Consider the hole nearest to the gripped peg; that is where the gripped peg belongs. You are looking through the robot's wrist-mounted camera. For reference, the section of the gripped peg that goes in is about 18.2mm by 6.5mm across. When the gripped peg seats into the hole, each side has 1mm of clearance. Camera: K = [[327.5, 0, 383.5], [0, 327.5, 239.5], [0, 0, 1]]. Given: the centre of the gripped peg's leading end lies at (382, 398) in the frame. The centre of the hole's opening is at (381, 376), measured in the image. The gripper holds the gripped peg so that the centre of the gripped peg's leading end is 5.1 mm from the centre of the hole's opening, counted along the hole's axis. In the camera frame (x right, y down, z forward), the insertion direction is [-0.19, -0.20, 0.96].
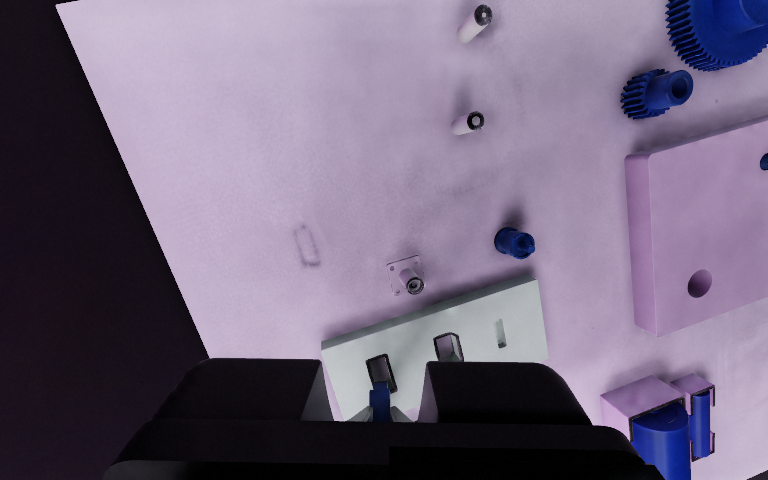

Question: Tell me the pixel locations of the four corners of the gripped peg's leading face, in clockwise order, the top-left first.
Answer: (373, 381), (387, 380), (390, 415), (377, 416)

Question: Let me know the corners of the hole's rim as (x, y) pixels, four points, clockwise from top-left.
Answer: (368, 362), (384, 356), (394, 389), (378, 395)

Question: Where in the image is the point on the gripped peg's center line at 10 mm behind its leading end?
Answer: (381, 411)

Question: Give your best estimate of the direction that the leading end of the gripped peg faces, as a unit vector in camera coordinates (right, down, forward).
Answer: [0.02, -0.12, 0.99]

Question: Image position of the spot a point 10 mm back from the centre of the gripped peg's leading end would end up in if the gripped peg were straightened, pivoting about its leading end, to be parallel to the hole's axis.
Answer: (386, 412)

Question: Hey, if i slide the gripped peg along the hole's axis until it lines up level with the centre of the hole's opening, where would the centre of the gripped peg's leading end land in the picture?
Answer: (380, 391)

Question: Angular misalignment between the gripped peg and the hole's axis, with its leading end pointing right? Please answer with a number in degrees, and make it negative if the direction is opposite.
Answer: 10

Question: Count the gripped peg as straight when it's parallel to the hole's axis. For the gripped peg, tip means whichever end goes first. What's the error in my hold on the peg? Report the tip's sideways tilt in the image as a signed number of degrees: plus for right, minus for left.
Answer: 10°

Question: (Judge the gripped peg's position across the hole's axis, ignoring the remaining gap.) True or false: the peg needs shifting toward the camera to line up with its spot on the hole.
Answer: True

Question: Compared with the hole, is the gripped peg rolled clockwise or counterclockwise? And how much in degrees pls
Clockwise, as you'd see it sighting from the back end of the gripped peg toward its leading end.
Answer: 9° clockwise

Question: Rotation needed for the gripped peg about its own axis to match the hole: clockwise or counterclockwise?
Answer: counterclockwise

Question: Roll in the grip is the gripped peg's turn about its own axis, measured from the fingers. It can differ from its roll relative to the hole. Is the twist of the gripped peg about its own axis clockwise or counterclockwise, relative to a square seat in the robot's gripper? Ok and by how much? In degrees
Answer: 7° counterclockwise

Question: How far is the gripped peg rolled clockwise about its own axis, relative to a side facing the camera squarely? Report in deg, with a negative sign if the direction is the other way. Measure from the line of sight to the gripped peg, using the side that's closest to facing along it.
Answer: -8

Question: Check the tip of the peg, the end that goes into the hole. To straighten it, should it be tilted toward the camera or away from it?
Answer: Toward the camera

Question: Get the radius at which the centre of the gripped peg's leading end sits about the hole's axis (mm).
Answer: 8.9
